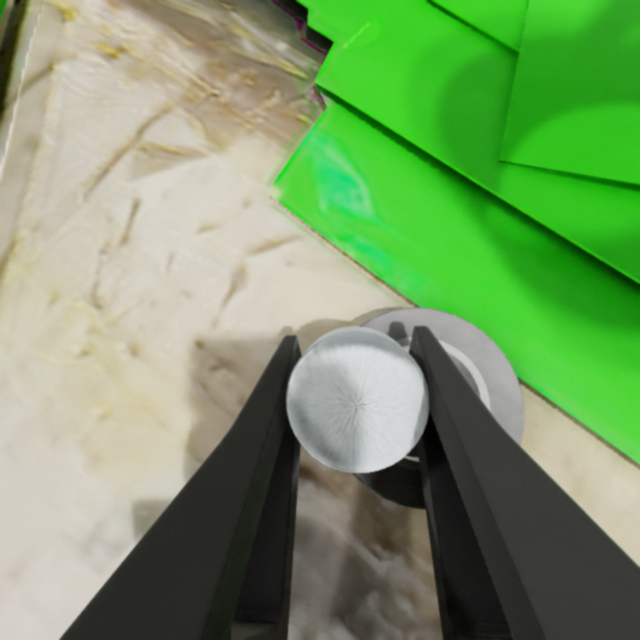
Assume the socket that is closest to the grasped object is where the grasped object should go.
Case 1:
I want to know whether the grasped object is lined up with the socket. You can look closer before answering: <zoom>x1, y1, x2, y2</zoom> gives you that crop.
<zoom>170, 170, 520, 520</zoom>
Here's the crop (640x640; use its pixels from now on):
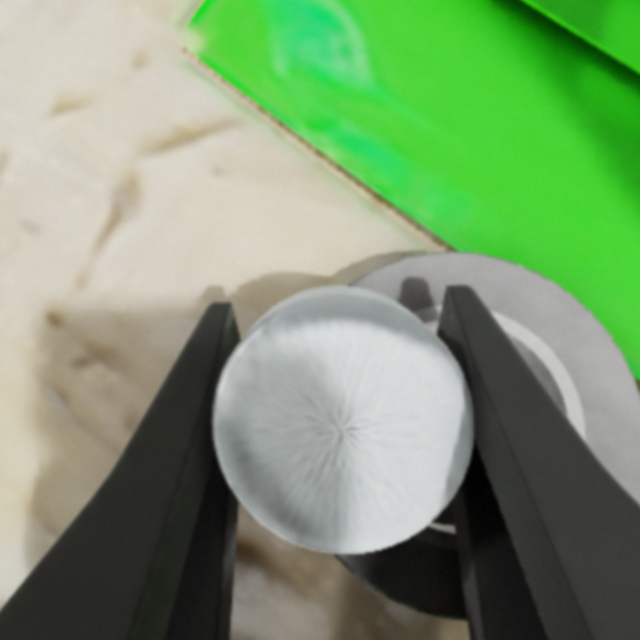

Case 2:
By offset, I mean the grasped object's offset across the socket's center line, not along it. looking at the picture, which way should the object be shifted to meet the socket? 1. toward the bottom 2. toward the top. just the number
1

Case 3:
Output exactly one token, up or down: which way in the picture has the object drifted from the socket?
up

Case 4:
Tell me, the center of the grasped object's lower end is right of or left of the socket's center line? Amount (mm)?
19.0 mm left

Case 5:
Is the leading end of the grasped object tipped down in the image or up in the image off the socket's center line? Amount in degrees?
17° up

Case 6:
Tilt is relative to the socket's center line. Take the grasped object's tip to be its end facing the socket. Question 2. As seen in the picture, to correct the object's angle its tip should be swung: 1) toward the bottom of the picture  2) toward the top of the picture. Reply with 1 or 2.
1

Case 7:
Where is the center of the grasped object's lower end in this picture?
(338, 395)

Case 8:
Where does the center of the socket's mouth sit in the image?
(460, 421)

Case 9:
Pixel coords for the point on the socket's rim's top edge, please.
(452, 318)

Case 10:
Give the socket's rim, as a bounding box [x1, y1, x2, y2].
[355, 319, 569, 534]

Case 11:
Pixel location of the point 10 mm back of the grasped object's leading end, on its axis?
(339, 412)

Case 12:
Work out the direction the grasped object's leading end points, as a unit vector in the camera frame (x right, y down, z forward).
[0.08, -0.02, 1.00]

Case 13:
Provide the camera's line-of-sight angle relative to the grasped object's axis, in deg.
12

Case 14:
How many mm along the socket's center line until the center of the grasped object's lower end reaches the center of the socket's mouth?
Hard to tell when looking along the axis: probably 6 to 18 mm. A side view would help.

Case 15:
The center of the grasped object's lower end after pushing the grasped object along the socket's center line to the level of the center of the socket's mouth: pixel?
(337, 400)
